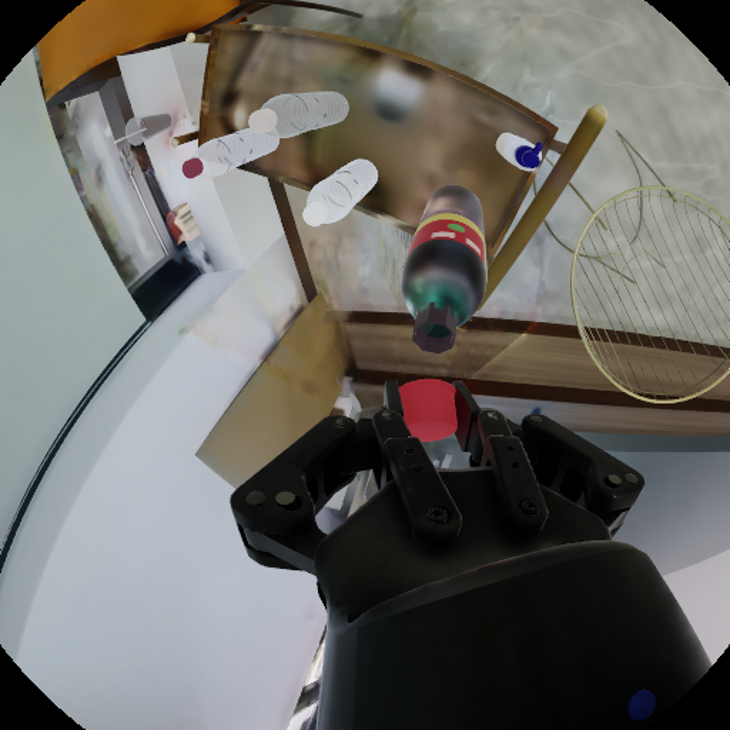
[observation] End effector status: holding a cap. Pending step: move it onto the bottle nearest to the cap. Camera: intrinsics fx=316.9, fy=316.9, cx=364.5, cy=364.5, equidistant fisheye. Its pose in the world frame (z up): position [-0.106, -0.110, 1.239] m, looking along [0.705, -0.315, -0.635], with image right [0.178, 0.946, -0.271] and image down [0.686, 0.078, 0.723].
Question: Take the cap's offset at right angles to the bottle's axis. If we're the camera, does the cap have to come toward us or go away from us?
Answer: toward us

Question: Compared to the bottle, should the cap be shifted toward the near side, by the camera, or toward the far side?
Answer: Toward the near side, 10.0 mm.

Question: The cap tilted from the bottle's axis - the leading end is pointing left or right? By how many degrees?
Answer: 13.8° left

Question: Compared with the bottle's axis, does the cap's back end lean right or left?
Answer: right

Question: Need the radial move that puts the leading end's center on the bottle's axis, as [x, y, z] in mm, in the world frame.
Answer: [-10.1, 0.2, 0.0]

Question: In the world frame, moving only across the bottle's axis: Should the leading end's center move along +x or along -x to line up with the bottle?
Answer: -x

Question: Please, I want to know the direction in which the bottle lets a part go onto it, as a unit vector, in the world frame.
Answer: [0.00, 0.00, -1.00]

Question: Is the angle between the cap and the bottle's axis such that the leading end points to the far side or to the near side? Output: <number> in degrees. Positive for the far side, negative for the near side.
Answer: -7.0

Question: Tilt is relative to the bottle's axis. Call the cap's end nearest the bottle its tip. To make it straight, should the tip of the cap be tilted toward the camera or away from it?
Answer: The tip should be tilted 7.0° away from the camera.

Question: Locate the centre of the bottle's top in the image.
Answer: [433, 337]

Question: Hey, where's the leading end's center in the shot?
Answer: [425, 395]

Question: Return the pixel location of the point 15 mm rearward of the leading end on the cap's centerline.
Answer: [427, 421]

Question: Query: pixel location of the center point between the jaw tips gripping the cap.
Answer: [423, 396]

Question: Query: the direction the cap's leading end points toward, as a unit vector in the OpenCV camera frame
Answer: [0.03, -0.82, 0.57]

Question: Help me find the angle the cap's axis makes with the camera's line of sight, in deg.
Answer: 60.9

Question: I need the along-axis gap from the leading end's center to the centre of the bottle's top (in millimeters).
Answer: 33.7

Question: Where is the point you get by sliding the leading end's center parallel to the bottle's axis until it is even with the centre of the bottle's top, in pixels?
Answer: [433, 350]

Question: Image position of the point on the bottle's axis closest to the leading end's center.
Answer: [424, 382]

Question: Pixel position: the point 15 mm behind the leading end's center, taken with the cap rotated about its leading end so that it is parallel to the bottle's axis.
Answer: [420, 418]
